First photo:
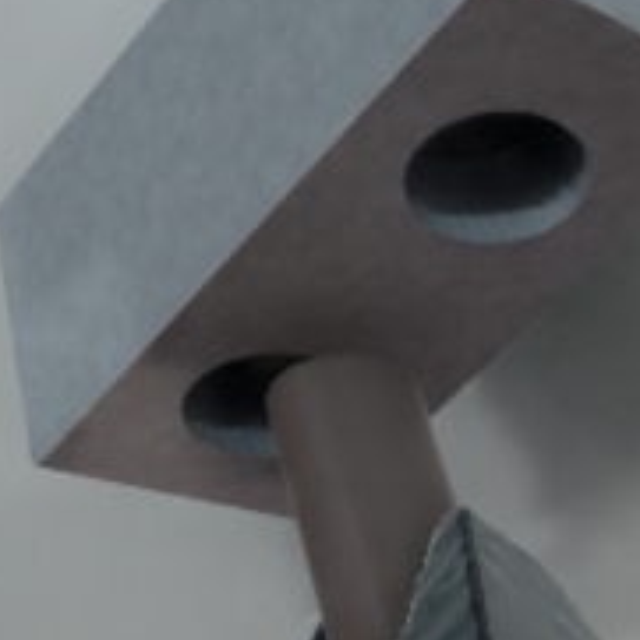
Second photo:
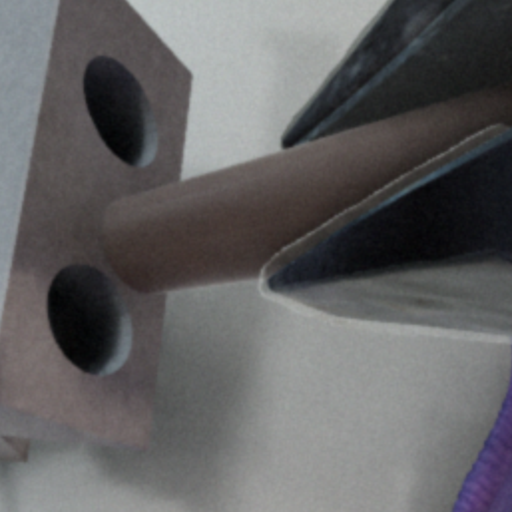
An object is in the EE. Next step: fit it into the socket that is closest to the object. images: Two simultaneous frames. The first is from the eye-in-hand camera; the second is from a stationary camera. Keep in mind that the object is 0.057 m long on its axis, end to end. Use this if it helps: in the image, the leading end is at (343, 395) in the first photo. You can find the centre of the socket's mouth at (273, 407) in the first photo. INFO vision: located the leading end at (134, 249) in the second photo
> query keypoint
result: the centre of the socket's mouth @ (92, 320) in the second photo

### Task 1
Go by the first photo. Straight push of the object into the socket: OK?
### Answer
No. Shift the object 7 mm left and 7 mm to the far side. Then push it straight in.
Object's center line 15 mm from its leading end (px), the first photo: (386, 535)
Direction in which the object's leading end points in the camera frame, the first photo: [-0.25, -0.67, 0.69]
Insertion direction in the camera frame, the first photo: [-0.27, -0.67, 0.69]
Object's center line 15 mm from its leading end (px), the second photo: (246, 225)
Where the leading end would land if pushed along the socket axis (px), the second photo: (98, 256)
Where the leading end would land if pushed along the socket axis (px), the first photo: (326, 345)

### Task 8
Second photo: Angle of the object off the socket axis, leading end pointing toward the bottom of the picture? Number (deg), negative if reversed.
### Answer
0
